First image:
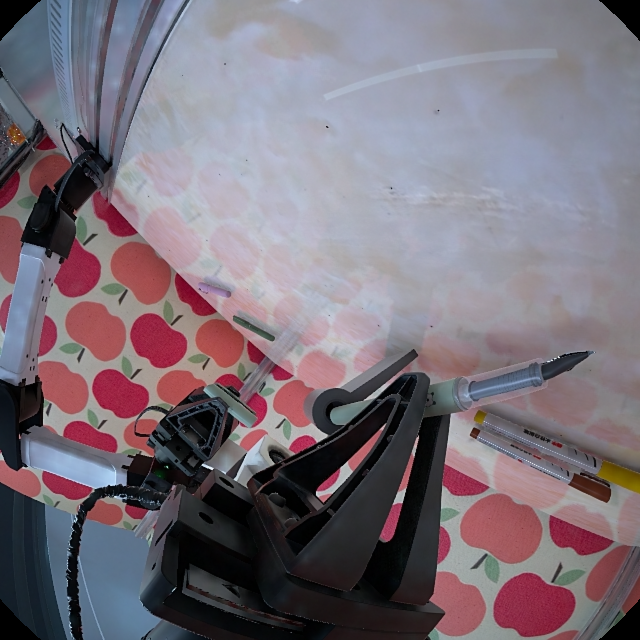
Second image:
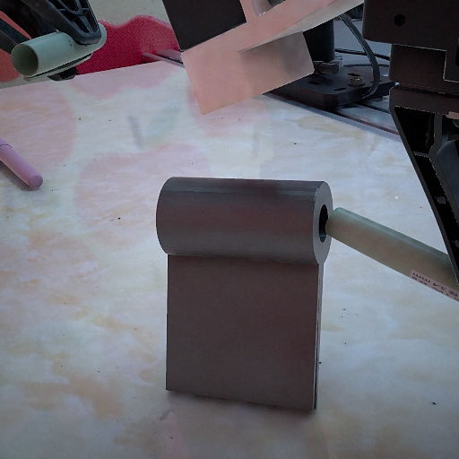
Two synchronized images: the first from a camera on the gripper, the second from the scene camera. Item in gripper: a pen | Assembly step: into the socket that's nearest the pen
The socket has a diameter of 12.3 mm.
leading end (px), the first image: (336, 416)
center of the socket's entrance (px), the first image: (336, 412)
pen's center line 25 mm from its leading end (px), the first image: (364, 412)
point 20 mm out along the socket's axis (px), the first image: (344, 415)
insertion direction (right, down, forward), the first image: [-0.15, 0.23, 0.96]
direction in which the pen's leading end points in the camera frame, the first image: [-0.49, 0.34, 0.80]
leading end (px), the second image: (330, 219)
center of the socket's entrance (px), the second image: (323, 223)
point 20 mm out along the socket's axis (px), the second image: (386, 226)
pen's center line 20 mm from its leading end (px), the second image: (387, 246)
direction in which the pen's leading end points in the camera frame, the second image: [-0.82, -0.42, 0.38]
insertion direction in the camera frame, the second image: [-0.93, -0.05, 0.36]
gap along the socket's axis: 2.7 mm
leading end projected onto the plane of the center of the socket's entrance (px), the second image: (322, 219)
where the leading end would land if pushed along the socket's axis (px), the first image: (335, 415)
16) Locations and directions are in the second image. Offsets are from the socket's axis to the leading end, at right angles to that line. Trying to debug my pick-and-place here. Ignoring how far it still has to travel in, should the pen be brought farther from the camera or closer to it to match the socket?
Farther
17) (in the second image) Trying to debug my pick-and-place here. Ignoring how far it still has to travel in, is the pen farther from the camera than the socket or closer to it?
Closer
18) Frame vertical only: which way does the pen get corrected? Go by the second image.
Toward the bottom
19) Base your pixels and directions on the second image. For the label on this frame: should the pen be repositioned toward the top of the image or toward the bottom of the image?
Bottom
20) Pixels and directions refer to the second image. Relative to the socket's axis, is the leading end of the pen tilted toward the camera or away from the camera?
away
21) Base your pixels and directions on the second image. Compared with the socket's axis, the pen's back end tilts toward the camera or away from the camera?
toward
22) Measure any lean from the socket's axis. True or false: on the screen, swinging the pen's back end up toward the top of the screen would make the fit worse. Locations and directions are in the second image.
False
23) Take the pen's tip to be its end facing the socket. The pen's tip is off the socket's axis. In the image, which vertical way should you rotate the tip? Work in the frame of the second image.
Down
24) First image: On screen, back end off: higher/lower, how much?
Higher, 8°
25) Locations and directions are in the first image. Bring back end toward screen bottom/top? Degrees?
Toward screen bottom, 8°
